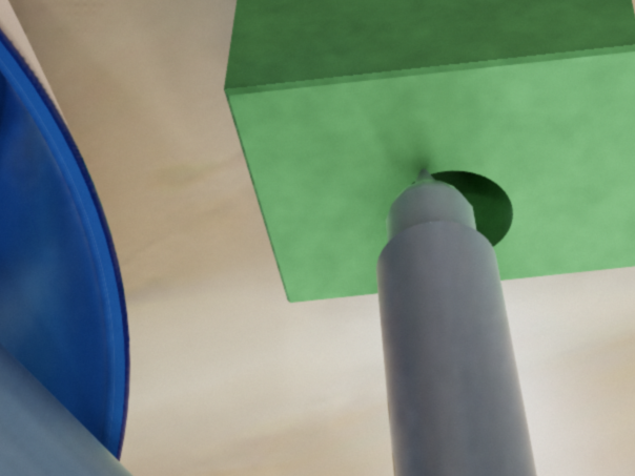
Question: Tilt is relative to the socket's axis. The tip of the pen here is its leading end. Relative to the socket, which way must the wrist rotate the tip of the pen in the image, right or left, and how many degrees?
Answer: Right, 4 degrees
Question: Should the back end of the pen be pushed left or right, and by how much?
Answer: Left, 4°
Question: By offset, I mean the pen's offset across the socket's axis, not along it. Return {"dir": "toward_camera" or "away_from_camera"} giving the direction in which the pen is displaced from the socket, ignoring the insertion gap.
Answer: {"dir": "toward_camera"}
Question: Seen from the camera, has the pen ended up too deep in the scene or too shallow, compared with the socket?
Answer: Too shallow
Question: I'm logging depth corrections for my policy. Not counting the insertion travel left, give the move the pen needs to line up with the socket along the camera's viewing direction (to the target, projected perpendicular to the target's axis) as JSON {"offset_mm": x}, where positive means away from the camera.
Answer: {"offset_mm": 6.5}
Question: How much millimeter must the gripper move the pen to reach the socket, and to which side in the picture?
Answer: 2.9 mm to the right
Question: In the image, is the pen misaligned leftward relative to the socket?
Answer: Yes
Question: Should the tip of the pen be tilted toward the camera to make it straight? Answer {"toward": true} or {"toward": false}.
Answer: {"toward": true}
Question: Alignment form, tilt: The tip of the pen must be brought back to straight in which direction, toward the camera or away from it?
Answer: The tip must be brought back 4° toward the camera.
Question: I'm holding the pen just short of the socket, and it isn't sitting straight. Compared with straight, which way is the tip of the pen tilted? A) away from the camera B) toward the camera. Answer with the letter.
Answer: A
